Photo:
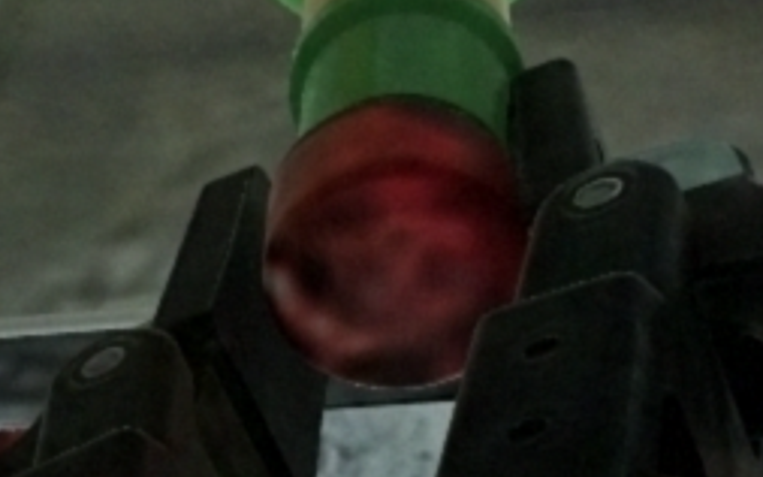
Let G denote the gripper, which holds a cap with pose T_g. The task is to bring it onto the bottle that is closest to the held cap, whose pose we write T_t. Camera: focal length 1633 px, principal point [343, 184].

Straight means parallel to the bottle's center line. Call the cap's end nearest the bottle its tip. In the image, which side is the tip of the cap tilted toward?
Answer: Left
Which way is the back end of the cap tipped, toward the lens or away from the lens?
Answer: Toward the lens
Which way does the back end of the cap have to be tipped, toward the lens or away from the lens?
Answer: Away from the lens
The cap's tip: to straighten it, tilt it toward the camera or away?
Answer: Toward, by 2°.
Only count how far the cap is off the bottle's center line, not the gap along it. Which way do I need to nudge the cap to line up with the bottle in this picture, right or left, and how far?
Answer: Right, 0.9 mm
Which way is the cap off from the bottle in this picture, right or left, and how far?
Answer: Left, 0.9 mm
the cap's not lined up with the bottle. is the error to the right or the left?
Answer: to the left
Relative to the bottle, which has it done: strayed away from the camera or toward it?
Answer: away
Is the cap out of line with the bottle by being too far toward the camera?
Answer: No
